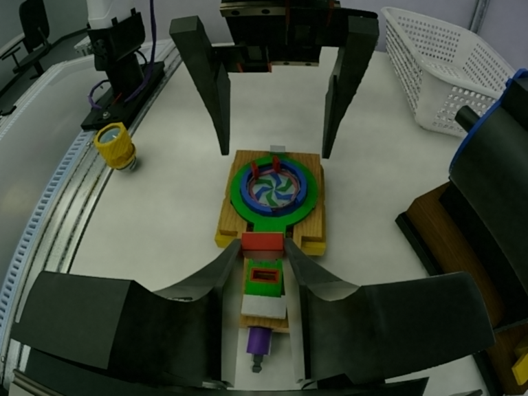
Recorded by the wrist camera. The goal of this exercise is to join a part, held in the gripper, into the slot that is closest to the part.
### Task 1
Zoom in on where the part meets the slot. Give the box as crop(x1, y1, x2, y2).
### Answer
crop(210, 180, 320, 290)
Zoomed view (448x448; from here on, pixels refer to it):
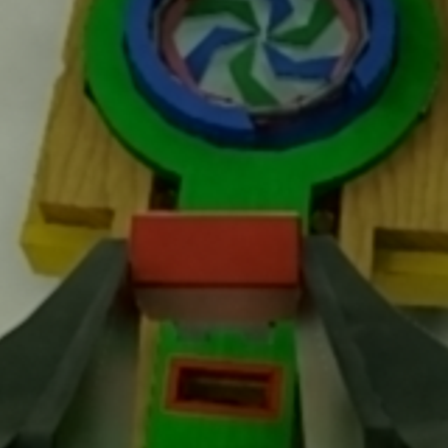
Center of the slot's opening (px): (224, 388)
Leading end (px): (226, 333)
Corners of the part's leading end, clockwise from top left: (184, 323), (269, 324), (269, 343), (184, 342)
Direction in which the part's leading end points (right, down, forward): [0.03, 0.43, 0.90]
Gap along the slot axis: 0.0292 m
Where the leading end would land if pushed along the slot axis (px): (232, 386)
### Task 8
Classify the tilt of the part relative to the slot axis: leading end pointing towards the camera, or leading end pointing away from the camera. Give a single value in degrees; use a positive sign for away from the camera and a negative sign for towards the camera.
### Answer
9
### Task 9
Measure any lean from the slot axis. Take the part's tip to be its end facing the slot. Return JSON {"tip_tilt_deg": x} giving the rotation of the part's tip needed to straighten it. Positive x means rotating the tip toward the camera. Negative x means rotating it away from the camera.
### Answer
{"tip_tilt_deg": 9}
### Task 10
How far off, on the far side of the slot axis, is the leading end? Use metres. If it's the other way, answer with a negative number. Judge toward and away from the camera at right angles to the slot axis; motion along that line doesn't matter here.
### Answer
0.0002
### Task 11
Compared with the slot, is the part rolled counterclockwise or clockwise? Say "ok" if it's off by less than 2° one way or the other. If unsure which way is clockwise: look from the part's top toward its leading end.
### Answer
Counterclockwise
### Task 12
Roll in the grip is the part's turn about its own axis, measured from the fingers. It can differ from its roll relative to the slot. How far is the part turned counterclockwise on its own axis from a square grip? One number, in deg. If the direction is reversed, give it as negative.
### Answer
-1
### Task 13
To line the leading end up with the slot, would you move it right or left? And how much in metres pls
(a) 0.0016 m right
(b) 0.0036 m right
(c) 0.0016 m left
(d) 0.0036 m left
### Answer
c
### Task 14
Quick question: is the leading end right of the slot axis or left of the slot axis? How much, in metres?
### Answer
0.0016 m right
